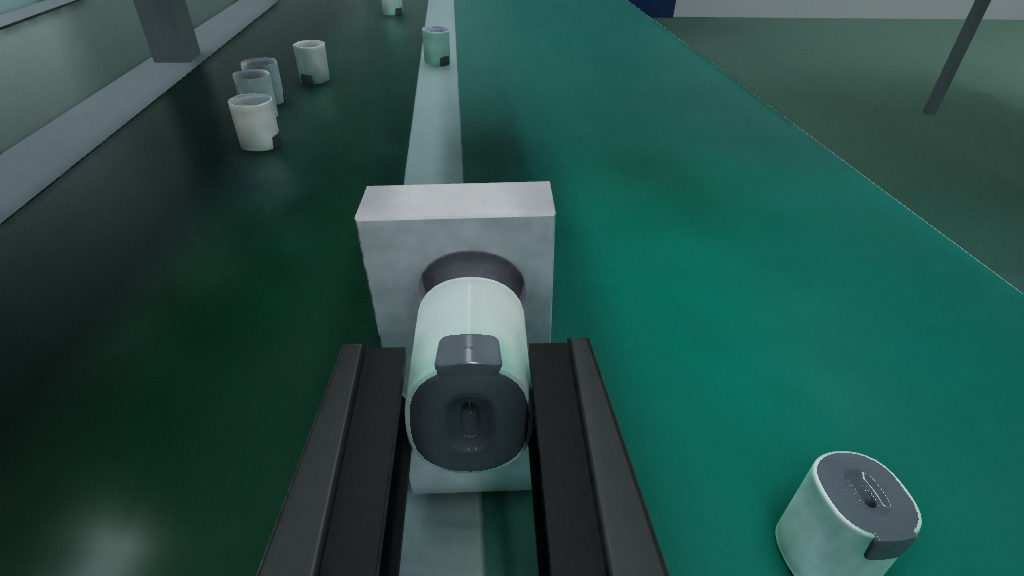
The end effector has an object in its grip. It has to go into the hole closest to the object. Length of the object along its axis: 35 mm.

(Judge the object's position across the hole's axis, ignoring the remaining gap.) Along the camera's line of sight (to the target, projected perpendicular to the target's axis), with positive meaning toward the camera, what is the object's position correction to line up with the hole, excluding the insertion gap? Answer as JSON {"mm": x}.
{"mm": 4}
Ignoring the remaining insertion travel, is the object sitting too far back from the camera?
Yes.
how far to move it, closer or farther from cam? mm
closer, 4 mm
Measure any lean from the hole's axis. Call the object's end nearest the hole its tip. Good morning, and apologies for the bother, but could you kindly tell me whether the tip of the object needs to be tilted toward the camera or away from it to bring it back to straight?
Toward
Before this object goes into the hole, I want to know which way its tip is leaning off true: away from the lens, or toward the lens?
Away from the lens
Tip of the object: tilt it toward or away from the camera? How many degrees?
Toward, 8°
